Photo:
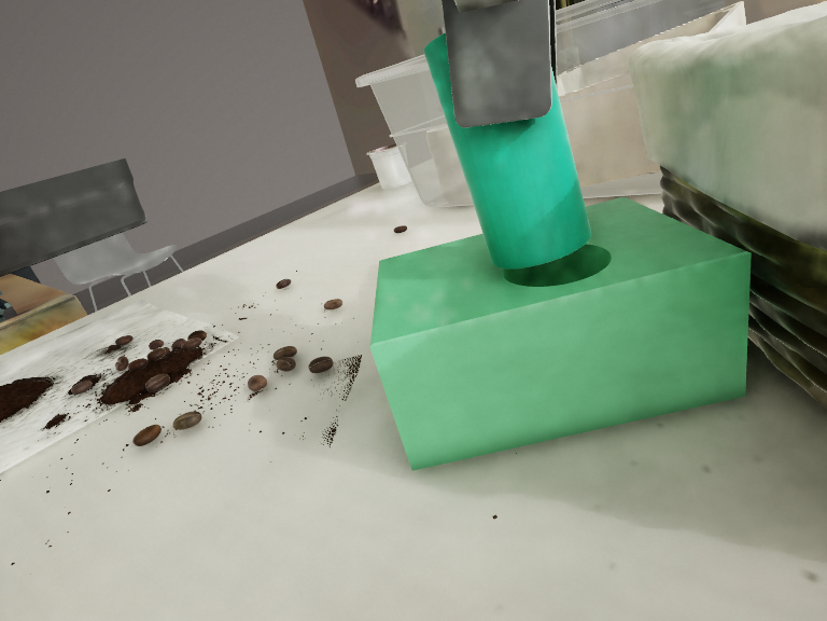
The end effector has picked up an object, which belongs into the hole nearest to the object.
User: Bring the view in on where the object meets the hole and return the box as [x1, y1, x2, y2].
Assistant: [420, 80, 690, 350]
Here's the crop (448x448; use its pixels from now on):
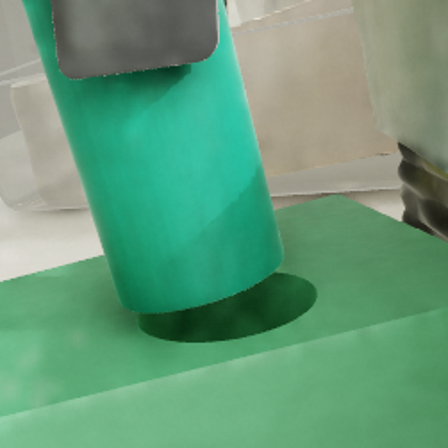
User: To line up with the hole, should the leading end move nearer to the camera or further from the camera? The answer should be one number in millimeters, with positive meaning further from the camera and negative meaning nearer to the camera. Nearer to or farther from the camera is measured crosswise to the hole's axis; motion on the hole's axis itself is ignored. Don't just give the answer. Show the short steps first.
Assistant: Leading end at (199, 278), hole at (223, 304)
Gap along the axis ≈ 3.9 mm
Pushed straight in, it lands at (202, 299)
Its miss has a component of 8.3 px further from the camera
Scale that way ≈ 2.13 px/mm
Offset = 8.3 / 2.13 = 3.9 mm
Final answer: -3.9
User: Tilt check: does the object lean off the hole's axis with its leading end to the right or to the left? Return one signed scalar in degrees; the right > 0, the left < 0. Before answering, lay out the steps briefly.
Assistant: Leading end at (199, 278)
30 mm back along its center line: (151, 109)
If it were straight, that would be at (172, 103)
The difference has a component of 22.2 px to the left
At about 6.44 px/mm, that's 22.2 / 6.44 = 3.4 mm
Its back end leans asin(3.4 / 30) = 7° that way, so its leading end points to the right
Final answer: 7
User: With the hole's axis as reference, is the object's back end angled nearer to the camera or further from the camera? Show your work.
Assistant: Leading end at (199, 278)
30 mm back along its center line: (151, 109)
If it were straight, that would be at (172, 103)
The difference has a component of 1.1 px further from the camera
At about 0.95 px/mm, that's 1.1 / 0.95 = 1.2 mm
Its back end leans asin(1.2 / 30) = 2° that way, so its leading end points nearer to the camera
Final answer: further
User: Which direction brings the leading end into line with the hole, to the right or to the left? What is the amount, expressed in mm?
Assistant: right, 3.3 mm
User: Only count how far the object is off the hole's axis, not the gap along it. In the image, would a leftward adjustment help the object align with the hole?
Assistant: No
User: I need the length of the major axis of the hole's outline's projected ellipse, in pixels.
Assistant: 182 px
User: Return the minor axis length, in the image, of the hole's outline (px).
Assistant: 66 px
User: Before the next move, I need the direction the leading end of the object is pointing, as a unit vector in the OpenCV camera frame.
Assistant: [0.35, 0.87, 0.34]
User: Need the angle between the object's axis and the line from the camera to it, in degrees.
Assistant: 72 deg
